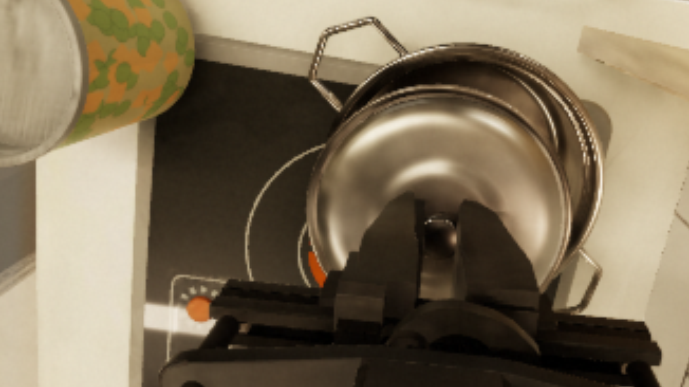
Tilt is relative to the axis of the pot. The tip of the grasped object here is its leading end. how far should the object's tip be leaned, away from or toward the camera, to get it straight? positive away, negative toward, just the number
-4°

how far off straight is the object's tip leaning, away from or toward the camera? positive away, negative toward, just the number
+4°

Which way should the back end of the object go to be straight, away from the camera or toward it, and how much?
Away from the camera, 4 degrees.

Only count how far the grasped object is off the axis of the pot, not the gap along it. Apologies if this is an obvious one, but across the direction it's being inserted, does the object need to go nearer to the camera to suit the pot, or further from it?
nearer

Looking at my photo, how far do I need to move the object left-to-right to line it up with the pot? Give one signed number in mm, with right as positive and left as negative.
+8.9 mm
